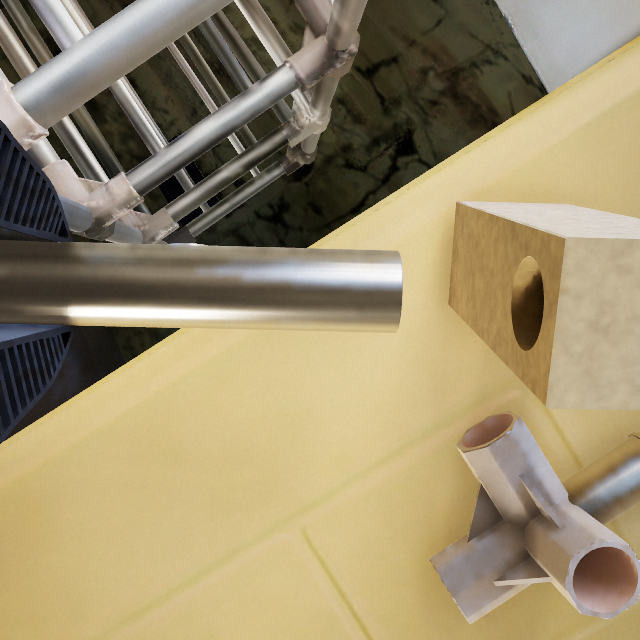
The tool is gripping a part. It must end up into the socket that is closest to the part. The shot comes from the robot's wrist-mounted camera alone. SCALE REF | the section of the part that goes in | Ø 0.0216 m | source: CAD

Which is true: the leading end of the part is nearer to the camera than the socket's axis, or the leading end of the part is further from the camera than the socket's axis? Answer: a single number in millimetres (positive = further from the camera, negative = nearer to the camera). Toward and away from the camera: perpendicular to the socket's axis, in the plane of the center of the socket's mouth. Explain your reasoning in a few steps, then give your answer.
Leading end at (397, 291), socket at (526, 303)
Gap along the axis ≈ 33.6 mm
Pushed straight in, it lands at (524, 294)
Its miss has a component of 2.6 px further from the camera
Scale that way ≈ 1.3 px/mm
Offset = 2.6 / 1.3 = 2.0 mm
Answer: 2.0

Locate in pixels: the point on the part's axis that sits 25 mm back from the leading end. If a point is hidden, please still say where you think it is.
(301, 289)

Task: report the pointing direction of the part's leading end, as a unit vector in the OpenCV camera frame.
[1.00, 0.02, 0.01]

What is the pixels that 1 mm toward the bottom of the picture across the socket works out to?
3.8

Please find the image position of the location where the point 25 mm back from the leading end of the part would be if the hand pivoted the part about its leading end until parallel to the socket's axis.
(301, 289)

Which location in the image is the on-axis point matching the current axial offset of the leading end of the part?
(398, 300)
